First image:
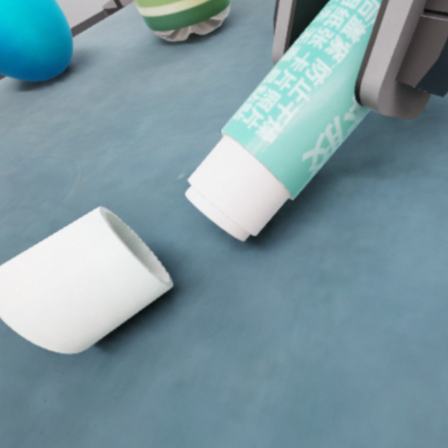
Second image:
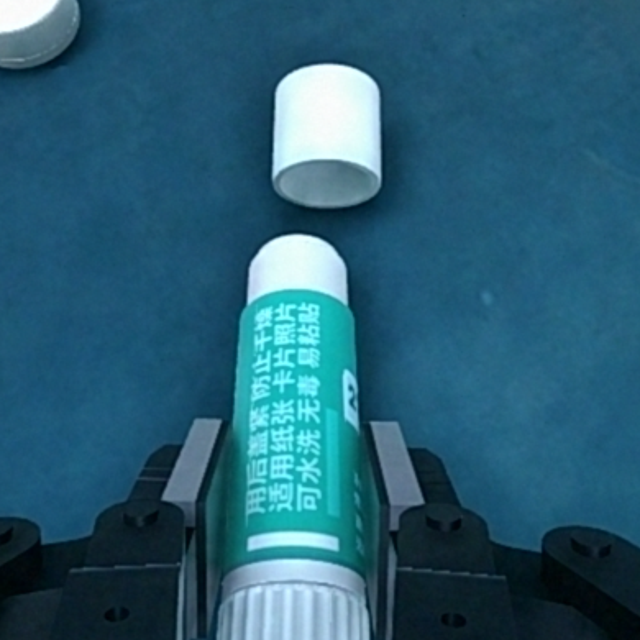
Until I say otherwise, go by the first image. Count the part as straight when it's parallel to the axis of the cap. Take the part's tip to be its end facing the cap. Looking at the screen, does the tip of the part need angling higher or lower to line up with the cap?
Higher
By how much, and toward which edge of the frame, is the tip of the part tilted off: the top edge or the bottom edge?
15° toward the bottom edge
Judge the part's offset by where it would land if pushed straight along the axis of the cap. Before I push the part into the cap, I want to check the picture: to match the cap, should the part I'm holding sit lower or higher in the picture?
higher
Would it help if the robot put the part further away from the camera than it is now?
Yes
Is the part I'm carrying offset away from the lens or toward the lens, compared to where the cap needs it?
It's offset toward the lens.
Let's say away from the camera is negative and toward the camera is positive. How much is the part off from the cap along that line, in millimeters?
+4.6 mm
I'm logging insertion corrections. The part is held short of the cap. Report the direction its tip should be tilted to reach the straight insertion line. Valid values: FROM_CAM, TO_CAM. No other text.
TO_CAM
